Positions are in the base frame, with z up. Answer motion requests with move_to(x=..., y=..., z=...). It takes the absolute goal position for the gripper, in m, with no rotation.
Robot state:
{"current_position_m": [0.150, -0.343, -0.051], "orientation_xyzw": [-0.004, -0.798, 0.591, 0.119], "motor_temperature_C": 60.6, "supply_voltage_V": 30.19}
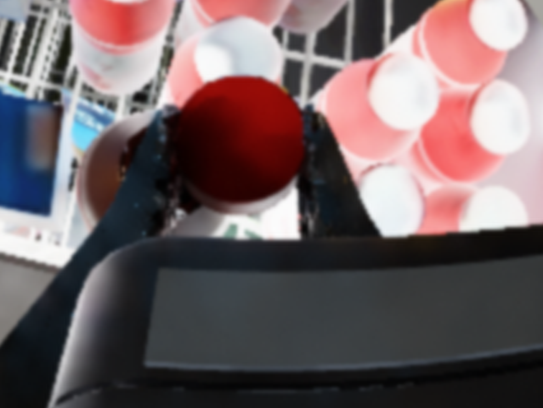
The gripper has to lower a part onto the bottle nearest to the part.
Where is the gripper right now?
[0.150, -0.343, -0.051]
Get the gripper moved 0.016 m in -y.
move_to(x=0.150, y=-0.359, z=-0.051)
